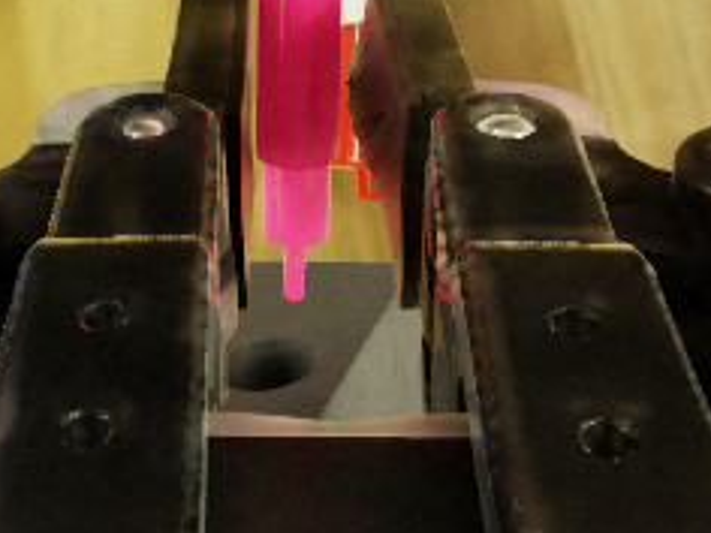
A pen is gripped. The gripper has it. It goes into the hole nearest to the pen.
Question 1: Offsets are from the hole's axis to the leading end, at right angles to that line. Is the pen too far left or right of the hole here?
right
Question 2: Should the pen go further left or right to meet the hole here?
left
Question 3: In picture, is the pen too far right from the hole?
Yes
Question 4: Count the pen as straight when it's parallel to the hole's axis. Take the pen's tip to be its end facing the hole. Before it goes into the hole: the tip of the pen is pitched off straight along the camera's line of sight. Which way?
Away from the lens
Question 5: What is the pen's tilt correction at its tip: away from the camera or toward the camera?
The tip needs 8.1° toward the camera.
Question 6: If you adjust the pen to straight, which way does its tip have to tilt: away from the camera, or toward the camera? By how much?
Toward the camera, 8.1 degrees
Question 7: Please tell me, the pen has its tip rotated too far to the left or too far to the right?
Too far to the left.
